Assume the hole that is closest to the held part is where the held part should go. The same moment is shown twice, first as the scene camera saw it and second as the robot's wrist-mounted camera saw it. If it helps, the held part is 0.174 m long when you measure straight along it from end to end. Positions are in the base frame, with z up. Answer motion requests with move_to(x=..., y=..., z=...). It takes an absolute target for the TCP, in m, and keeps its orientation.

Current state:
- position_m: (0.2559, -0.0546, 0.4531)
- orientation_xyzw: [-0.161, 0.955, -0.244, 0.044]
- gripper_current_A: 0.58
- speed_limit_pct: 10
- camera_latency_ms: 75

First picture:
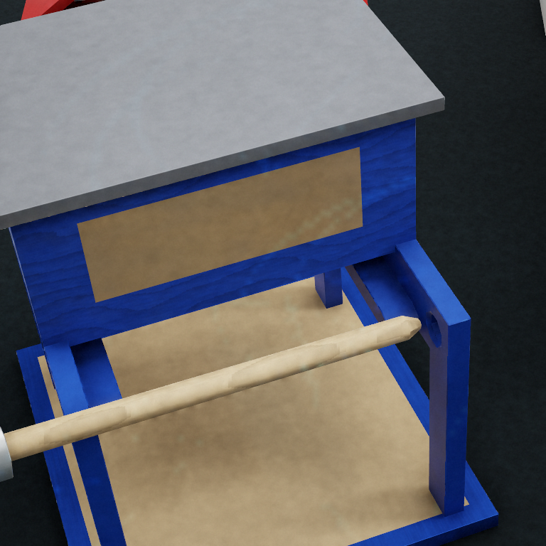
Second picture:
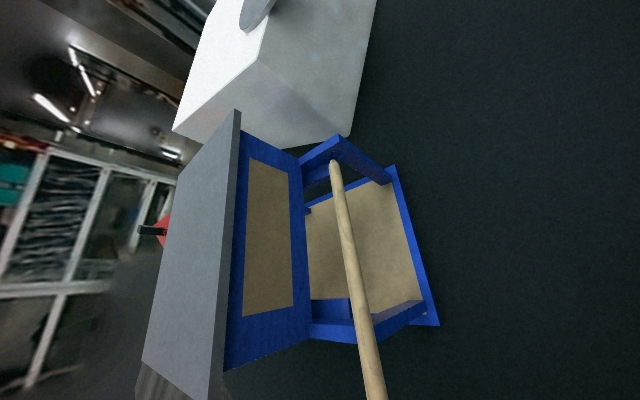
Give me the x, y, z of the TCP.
(0.2559, -0.0546, 0.4531)
